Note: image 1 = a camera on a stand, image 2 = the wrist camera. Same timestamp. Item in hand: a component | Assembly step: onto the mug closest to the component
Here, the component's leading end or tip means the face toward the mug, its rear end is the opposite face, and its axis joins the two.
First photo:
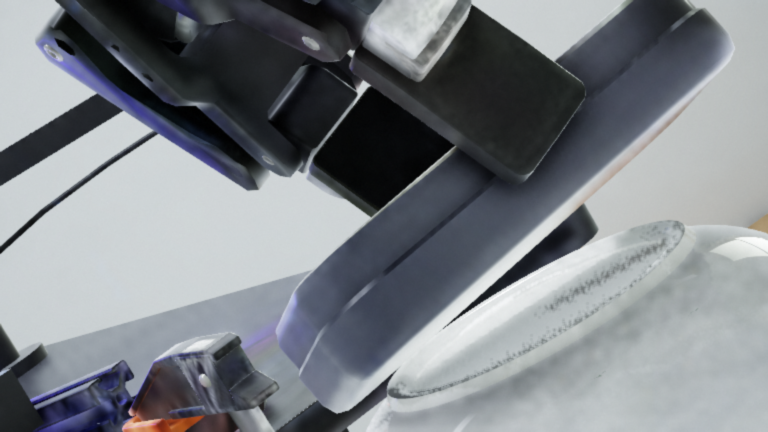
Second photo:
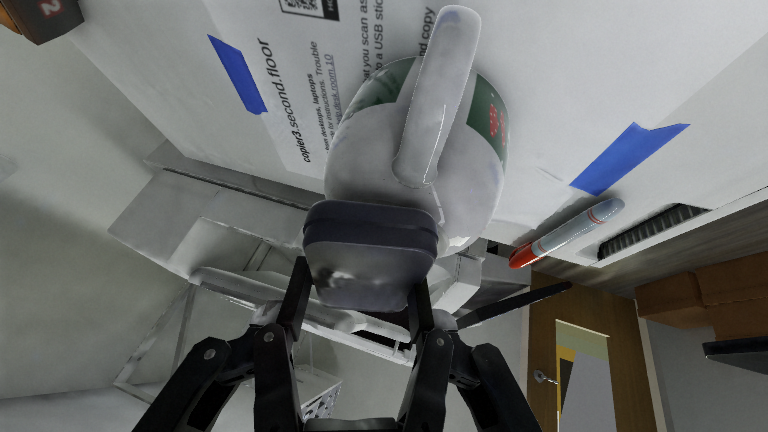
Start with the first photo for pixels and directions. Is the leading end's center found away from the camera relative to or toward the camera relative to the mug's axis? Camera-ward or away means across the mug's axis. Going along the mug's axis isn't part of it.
toward
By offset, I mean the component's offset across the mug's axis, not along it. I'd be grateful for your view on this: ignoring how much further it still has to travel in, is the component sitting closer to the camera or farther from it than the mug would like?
closer
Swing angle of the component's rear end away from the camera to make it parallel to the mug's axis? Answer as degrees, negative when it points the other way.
-12
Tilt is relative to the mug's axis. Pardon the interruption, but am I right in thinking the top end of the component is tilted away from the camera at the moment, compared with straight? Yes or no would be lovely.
Yes
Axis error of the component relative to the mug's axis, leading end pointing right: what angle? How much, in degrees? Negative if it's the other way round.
13
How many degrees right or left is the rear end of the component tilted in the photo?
13° left.
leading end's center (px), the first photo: (536, 238)
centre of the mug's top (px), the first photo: (534, 307)
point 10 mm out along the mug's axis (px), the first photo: (509, 263)
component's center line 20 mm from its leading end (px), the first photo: (465, 161)
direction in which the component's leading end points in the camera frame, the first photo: [0.67, 0.74, -0.09]
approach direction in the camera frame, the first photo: [0.50, 0.86, 0.13]
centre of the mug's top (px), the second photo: (391, 236)
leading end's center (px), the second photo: (368, 253)
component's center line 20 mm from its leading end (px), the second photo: (366, 286)
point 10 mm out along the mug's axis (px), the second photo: (386, 251)
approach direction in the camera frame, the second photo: [0.30, -0.82, 0.48]
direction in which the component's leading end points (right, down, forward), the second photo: [0.02, -0.81, 0.59]
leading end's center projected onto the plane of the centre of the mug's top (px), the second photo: (375, 234)
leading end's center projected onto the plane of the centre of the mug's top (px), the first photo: (569, 296)
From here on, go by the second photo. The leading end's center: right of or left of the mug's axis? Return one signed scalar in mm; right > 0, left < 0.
-9.6
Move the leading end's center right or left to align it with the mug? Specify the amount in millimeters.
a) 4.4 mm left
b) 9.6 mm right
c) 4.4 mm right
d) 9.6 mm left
b
